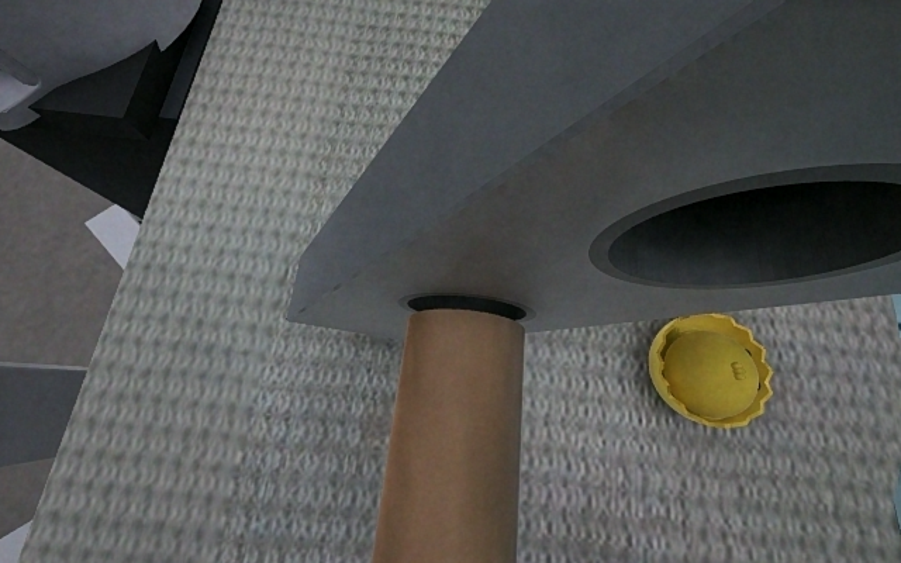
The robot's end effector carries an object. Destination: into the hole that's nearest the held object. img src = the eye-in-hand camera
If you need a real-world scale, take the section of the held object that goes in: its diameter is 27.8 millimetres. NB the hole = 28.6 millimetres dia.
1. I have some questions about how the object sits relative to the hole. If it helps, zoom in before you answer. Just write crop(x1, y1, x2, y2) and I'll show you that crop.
crop(350, 160, 700, 510)
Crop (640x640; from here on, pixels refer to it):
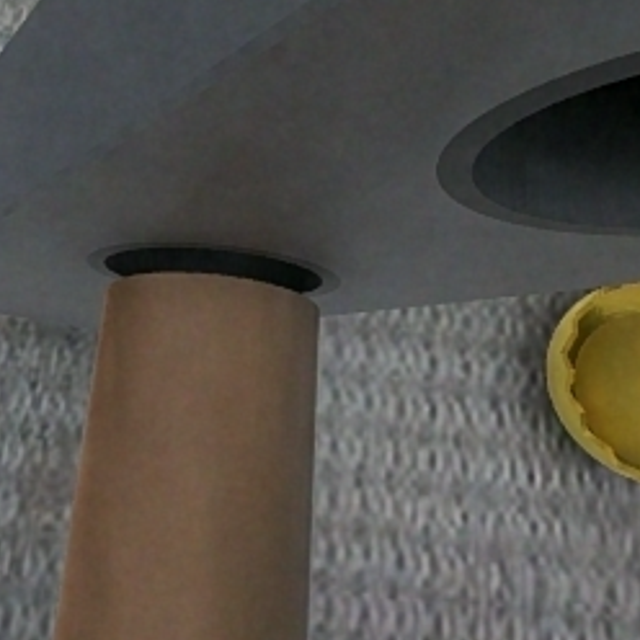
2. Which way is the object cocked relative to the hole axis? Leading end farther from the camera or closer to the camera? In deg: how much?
4.0° farther
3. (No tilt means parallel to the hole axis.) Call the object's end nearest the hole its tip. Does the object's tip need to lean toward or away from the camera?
It needs to lean toward the camera.
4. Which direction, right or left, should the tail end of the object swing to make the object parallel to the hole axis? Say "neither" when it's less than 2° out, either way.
neither
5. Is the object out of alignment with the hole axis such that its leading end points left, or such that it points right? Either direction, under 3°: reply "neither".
neither
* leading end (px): (211, 302)
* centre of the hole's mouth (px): (212, 275)
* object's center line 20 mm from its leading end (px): (196, 464)
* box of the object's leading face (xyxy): [106, 271, 319, 326]
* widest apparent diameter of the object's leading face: 214 px
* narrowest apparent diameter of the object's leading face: 51 px
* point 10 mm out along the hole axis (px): (205, 351)
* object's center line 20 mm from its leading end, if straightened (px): (197, 464)
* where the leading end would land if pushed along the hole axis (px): (213, 275)
